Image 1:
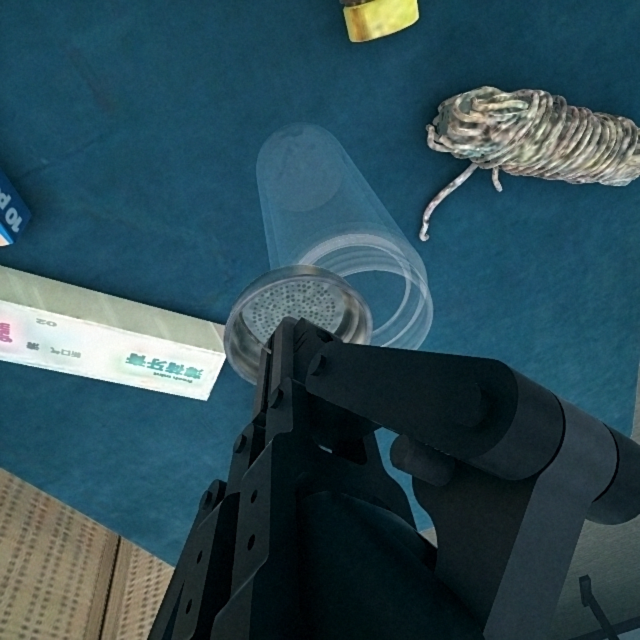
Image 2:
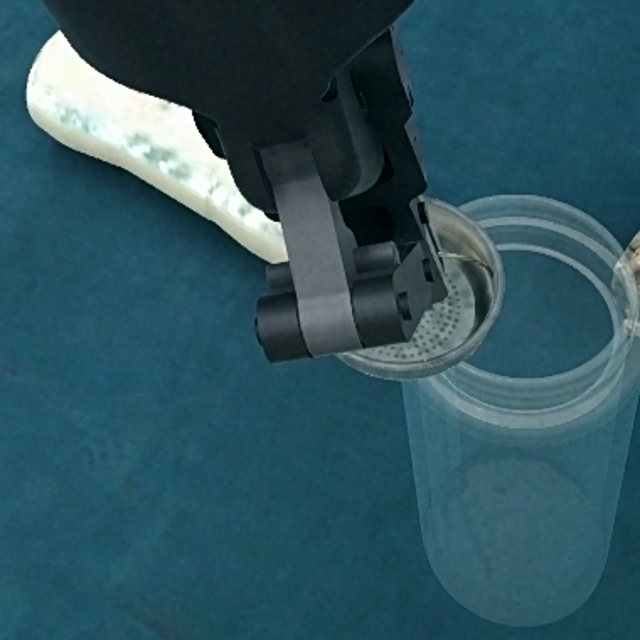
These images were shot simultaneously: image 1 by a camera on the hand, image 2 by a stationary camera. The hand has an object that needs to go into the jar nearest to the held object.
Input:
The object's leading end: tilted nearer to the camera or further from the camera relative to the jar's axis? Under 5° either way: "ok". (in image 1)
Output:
ok
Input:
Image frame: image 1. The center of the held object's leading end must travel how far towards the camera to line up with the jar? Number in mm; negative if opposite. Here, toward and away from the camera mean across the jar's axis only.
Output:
-20
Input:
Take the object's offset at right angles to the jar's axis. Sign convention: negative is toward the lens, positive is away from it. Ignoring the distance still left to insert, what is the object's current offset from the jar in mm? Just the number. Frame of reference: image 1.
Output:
-20
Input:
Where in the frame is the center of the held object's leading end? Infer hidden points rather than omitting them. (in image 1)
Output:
(294, 313)
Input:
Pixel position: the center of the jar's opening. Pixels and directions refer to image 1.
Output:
(364, 328)
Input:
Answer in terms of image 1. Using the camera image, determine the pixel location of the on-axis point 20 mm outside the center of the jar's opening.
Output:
(377, 362)
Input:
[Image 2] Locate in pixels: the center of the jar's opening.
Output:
(518, 284)
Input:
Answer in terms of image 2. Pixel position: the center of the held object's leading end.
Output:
(401, 306)
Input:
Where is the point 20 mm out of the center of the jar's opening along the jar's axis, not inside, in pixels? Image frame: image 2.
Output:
(519, 244)
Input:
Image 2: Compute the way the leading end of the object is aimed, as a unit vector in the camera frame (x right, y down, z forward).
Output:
[0.20, 0.62, 0.76]
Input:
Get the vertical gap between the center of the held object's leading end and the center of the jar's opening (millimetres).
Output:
3
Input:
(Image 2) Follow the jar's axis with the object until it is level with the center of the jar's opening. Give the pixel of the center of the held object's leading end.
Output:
(402, 311)
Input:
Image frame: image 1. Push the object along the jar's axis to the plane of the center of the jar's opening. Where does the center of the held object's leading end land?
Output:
(293, 308)
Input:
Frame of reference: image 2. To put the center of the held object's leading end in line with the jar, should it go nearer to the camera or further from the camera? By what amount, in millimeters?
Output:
8 mm further
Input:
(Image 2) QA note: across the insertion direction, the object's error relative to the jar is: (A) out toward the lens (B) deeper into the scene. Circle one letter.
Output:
A
